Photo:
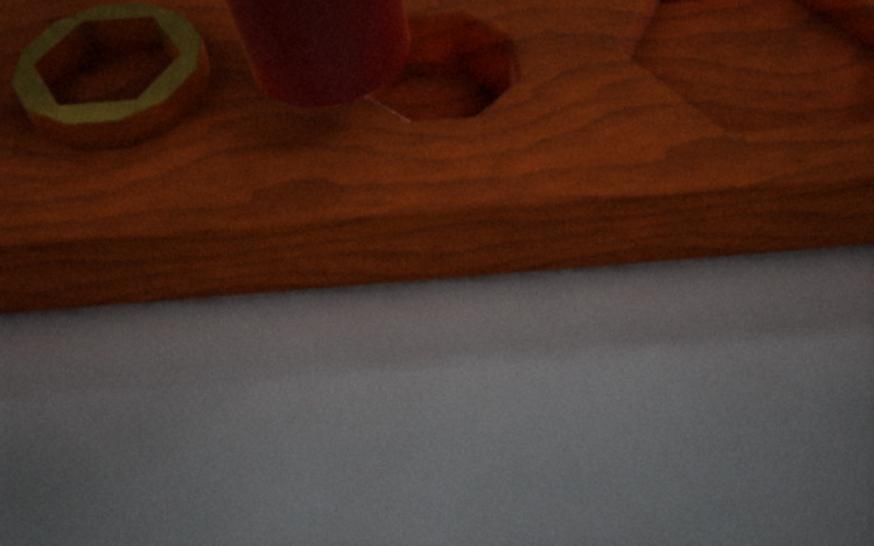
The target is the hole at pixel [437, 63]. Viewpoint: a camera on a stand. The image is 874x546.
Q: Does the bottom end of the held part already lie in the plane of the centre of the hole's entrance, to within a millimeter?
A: no
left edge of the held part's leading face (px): [254, 70]
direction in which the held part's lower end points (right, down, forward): [0.13, 0.59, 0.80]
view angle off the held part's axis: 53°
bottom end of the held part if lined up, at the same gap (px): [435, 0]
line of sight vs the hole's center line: 50°
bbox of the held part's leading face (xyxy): [255, 6, 411, 112]
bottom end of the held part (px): [332, 57]
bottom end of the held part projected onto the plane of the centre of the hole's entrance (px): [343, 118]
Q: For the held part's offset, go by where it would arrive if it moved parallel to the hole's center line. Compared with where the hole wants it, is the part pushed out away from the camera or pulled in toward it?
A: Pulled in
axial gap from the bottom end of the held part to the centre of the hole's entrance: 13 mm
